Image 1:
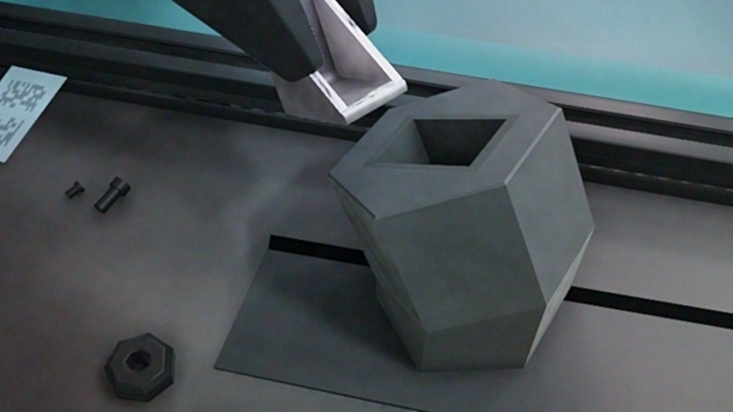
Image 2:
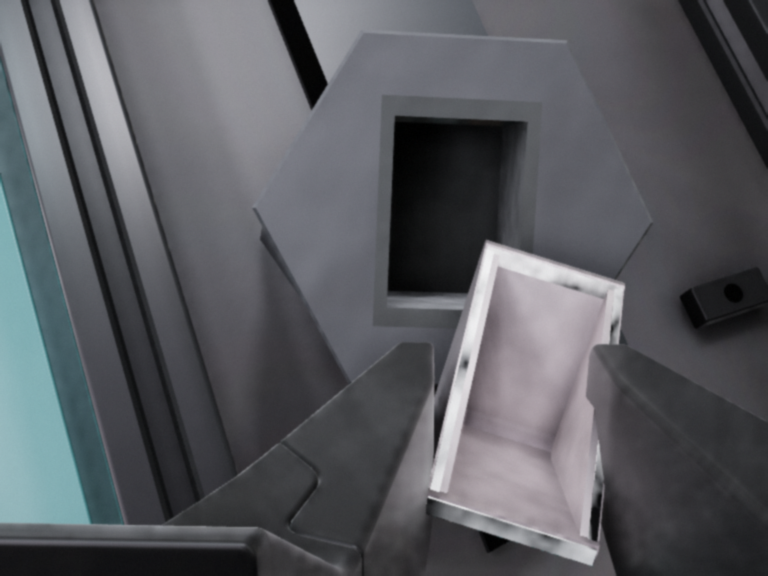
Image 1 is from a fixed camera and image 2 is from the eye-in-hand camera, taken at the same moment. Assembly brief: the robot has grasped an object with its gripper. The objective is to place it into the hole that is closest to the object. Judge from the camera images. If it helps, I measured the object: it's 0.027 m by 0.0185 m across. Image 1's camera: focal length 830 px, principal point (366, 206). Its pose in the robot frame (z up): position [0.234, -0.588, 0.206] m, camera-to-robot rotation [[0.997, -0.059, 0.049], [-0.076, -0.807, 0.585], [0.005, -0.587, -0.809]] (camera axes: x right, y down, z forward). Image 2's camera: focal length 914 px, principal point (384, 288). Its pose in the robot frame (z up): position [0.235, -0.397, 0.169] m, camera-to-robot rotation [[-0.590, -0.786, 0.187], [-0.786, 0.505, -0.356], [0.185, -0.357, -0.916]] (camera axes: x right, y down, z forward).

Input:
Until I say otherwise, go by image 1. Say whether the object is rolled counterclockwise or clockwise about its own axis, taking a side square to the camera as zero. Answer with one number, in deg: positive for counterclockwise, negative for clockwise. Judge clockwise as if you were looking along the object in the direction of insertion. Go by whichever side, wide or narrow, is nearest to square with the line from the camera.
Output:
+30.9
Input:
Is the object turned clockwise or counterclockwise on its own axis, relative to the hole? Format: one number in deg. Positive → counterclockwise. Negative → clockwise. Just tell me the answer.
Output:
-14.7
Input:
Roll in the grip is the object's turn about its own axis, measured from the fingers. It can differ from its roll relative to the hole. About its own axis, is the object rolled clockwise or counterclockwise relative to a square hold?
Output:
clockwise
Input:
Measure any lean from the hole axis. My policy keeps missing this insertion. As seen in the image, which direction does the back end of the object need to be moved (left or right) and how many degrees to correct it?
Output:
Left, 4.5 degrees
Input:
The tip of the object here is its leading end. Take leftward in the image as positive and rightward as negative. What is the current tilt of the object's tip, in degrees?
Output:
4.5°
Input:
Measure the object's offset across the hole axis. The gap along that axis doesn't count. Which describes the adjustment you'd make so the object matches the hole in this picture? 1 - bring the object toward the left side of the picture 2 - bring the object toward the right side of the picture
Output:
2
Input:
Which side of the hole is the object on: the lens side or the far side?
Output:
the far side
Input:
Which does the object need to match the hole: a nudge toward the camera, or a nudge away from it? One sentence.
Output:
It needs a nudge toward the camera.
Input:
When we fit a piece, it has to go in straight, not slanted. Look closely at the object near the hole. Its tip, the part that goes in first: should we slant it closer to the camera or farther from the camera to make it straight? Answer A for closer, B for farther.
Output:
B
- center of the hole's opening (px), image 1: (439, 141)
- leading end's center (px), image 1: (345, 103)
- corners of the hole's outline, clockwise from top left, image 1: (413, 119), (507, 119), (469, 166), (373, 162)
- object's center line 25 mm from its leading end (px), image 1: (311, 4)
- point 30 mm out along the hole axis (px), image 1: (397, 31)
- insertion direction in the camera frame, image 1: [0.36, 0.79, 0.51]
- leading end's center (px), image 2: (520, 356)
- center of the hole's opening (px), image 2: (456, 215)
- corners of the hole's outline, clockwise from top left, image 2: (394, 115), (527, 121), (516, 311), (386, 307)
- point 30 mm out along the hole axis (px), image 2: (495, 230)
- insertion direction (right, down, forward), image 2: [-0.07, -0.14, 0.99]
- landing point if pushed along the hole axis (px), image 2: (498, 334)
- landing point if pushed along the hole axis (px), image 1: (368, 156)
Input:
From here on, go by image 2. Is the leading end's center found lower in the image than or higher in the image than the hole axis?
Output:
lower
